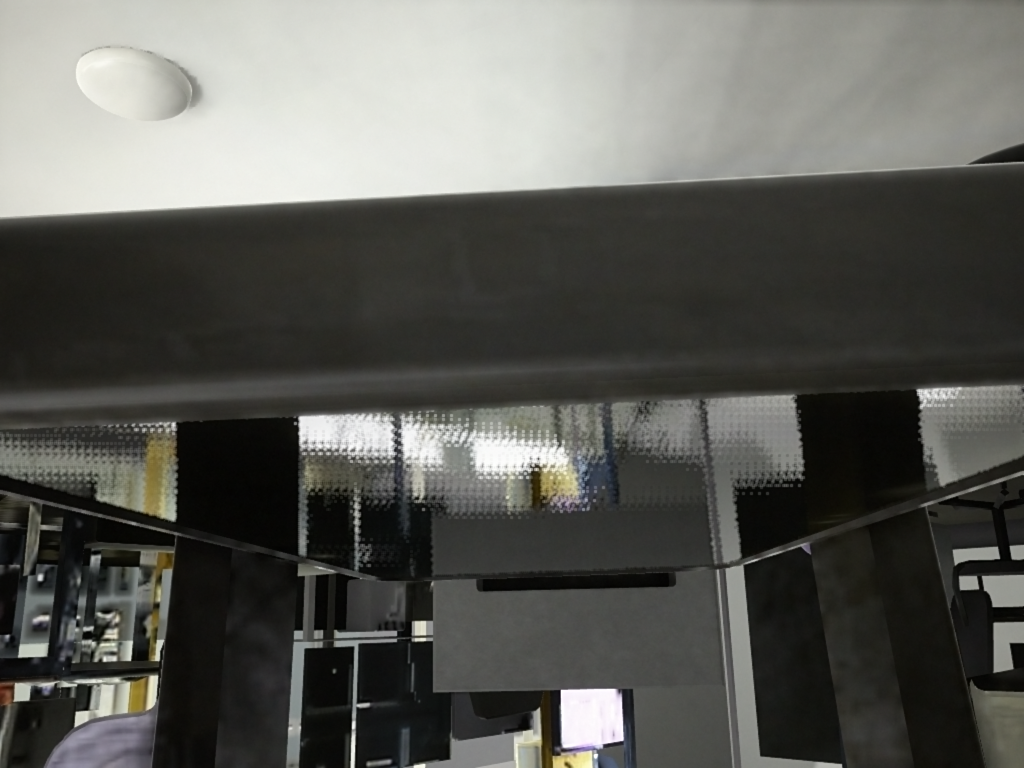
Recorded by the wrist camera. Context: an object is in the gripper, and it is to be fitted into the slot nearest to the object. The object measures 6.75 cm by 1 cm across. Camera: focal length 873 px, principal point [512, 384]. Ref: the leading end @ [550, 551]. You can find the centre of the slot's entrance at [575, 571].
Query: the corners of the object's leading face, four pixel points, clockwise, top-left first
[400, 531], [700, 520], [705, 571], [400, 582]

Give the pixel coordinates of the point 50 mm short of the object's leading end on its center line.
[547, 521]

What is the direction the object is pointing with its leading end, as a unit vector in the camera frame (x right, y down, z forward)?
[0.05, 0.27, 0.96]

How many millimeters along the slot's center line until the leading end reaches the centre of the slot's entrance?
Hard to tell from nearly end-on: probably 116 to 149 mm. A look from the side would settle it.

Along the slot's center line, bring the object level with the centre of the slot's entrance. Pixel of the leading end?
[560, 584]

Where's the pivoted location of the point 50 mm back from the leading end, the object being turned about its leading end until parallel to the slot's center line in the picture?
[542, 521]

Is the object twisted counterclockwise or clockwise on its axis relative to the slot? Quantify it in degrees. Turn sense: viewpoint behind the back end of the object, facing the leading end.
counterclockwise, 1°

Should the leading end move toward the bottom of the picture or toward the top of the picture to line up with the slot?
up

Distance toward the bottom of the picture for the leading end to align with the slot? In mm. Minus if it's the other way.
-4

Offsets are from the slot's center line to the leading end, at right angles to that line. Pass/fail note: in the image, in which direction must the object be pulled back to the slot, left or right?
Right

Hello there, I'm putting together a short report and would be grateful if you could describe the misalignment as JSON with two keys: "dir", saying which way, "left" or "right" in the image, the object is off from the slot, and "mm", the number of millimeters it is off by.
{"dir": "left", "mm": 5}

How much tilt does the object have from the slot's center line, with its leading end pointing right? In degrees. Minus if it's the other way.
-1
